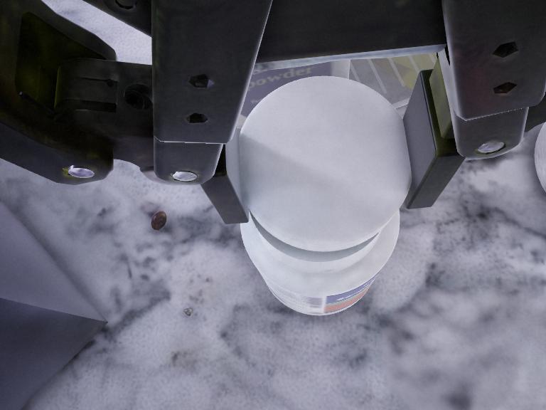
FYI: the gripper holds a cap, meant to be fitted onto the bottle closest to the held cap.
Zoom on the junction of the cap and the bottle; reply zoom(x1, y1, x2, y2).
zoom(150, 20, 460, 330)
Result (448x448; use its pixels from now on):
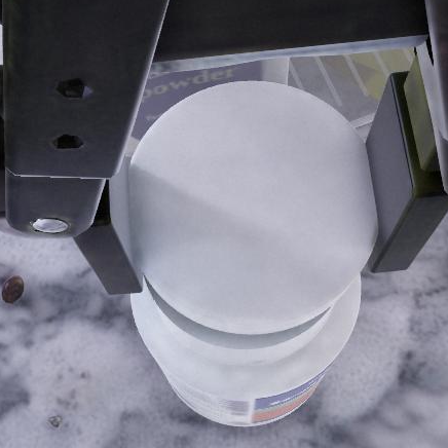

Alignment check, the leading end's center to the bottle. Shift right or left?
Left

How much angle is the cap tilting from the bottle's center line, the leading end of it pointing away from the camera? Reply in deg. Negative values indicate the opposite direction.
3

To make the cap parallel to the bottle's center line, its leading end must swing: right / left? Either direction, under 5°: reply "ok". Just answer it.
ok

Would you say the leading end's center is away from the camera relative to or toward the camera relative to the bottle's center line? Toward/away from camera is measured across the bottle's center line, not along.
Away

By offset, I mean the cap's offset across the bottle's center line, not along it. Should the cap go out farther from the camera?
No
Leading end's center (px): [248, 215]
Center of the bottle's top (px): [243, 245]
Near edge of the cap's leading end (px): [247, 334]
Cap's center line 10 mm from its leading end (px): [250, 197]
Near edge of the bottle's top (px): [242, 350]
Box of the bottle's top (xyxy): [139, 150, 350, 350]
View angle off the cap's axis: 19°
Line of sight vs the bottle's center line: 19°
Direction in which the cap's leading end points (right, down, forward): [0.06, 0.26, 0.96]
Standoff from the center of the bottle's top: 2.2 mm
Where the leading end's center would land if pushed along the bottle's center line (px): [248, 219]
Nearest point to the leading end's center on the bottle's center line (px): [243, 242]
